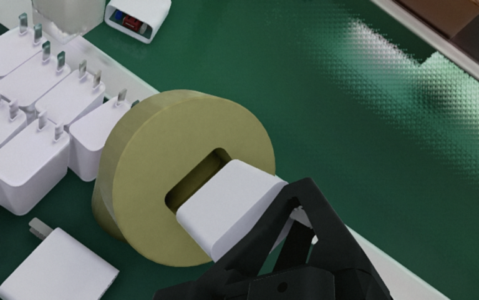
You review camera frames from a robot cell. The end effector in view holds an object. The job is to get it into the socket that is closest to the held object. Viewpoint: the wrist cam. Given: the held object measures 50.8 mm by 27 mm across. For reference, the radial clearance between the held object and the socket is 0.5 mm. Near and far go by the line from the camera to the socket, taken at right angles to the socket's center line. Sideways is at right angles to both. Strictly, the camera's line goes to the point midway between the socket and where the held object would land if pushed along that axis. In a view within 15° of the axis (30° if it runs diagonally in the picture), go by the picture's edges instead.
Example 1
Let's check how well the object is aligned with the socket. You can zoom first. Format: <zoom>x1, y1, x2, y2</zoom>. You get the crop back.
<zoom>90, 50, 340, 300</zoom>
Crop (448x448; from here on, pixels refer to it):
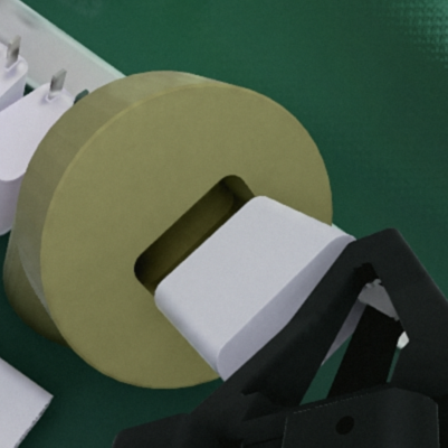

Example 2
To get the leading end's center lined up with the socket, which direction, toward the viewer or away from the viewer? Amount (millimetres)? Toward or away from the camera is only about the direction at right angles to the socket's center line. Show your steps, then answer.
Leading end at x=229, y=268, socket at x=203, y=242
Gap along the axis ≈ 27.7 mm
Pushed straight in, it lands at x=194, y=242
Its miss has a component of 7.0 px toward the viewer
Scale that way ≈ 2.36 px/mm
Offset = 7.0 / 2.36 = 3.0 mm
So: 3.0 mm away

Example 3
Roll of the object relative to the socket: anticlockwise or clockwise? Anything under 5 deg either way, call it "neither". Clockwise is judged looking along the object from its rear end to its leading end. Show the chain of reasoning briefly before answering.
Across its leading end, its midline runs from x=171, y=323 to x=284, y=216
Matched to the socket, that would run from x=172, y=323 to x=283, y=216
So it's rolled about 1° clockwise
So: neither

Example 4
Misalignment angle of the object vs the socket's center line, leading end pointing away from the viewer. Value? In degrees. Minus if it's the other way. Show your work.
If it were straight, the object would be seen about 35° from end-on
It's seen about 30° from end-on
Its rear end leans 35 - 30 = 5° toward the viewer, so its leading end points away from the viewer
So: 5

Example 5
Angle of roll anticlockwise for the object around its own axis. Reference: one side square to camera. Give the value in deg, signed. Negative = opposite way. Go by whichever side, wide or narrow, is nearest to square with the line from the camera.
-13
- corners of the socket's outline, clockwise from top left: x=126, y=267, x=233, y=167, x=272, y=219, x=172, y=317
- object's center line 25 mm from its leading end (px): x=262, y=293
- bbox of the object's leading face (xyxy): [145, 187, 305, 349]
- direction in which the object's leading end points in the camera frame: [-0.45, -0.18, 0.88]
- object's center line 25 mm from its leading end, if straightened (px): x=267, y=297
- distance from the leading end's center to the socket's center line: 3.5 mm
